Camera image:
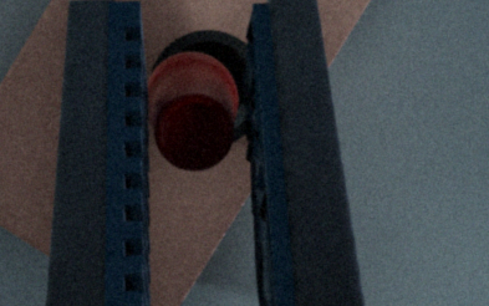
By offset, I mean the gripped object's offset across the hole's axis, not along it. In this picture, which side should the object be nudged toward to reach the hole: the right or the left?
It should be nudged toward the right.

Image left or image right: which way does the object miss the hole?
Image left

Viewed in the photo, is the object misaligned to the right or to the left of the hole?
Left

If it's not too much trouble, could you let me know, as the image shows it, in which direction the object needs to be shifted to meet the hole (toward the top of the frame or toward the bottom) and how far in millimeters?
Toward the top of the frame, 0.6 mm

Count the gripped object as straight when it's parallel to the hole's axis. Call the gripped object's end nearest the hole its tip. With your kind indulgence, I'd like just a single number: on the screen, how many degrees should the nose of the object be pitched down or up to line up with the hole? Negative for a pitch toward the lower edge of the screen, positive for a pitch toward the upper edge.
-4°

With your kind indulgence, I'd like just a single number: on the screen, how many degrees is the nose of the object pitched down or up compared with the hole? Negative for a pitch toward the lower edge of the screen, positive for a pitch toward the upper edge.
+4°
